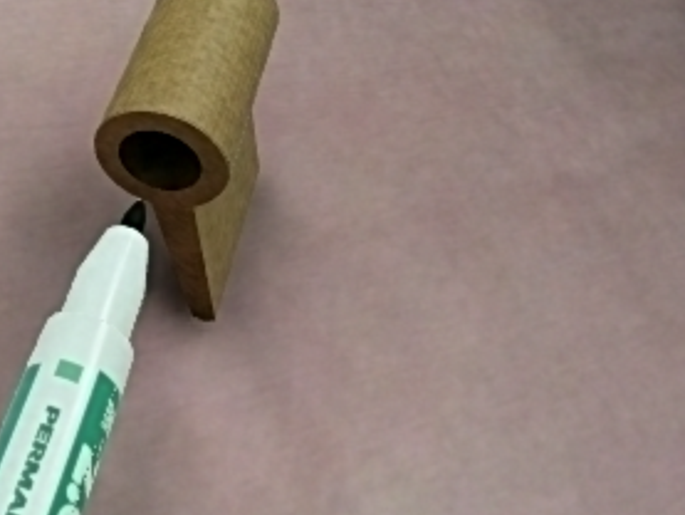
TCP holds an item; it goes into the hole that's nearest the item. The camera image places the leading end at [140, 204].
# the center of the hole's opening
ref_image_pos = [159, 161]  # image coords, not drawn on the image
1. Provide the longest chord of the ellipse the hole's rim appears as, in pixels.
87 px
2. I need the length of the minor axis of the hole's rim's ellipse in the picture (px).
55 px
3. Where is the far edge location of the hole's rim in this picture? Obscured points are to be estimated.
[149, 186]
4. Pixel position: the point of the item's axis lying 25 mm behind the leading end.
[100, 310]
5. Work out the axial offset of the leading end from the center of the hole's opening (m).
0.0090 m
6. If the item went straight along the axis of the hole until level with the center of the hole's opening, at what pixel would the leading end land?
[153, 169]
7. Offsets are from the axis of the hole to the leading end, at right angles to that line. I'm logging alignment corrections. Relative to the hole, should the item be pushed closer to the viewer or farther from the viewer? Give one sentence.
It should be pushed closer to the viewer.
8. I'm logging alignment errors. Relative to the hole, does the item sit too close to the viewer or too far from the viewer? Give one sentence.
It sits too far from the viewer.
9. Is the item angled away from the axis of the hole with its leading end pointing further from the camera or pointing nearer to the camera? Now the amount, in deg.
Further, 0.7°
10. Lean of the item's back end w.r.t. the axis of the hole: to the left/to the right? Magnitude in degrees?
Right, 0.5°
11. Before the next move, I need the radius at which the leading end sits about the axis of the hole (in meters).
0.0030 m
